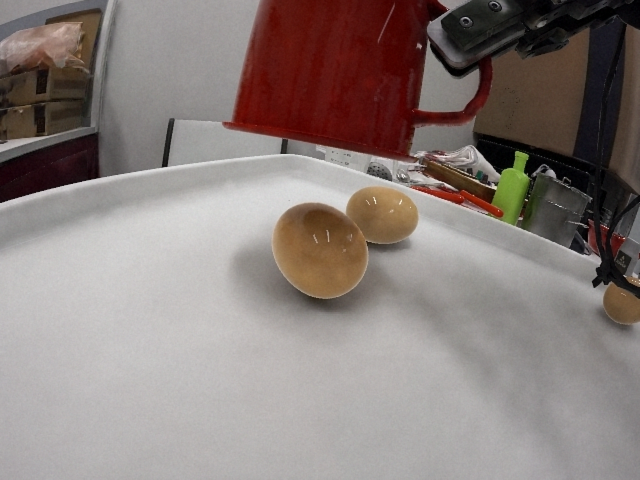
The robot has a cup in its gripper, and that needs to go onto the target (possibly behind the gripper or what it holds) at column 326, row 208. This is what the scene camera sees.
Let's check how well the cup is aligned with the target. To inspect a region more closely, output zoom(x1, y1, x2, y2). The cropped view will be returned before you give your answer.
zoom(170, 0, 490, 320)
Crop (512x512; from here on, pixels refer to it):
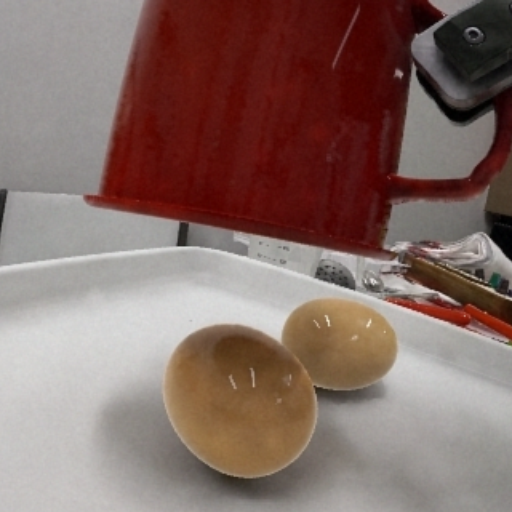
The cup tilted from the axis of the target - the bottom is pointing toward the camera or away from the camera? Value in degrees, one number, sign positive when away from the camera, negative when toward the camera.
-3.2
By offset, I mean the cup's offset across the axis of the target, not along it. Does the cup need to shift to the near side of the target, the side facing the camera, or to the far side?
near
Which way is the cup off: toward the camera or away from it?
Away from the camera, 5.2 mm.
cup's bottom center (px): [241, 229]
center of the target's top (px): [251, 334]
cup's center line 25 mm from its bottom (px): [256, 147]
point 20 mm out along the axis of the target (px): [263, 269]
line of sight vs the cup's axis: 88.3°
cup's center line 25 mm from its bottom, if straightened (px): [256, 146]
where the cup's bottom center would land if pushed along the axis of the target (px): [224, 324]
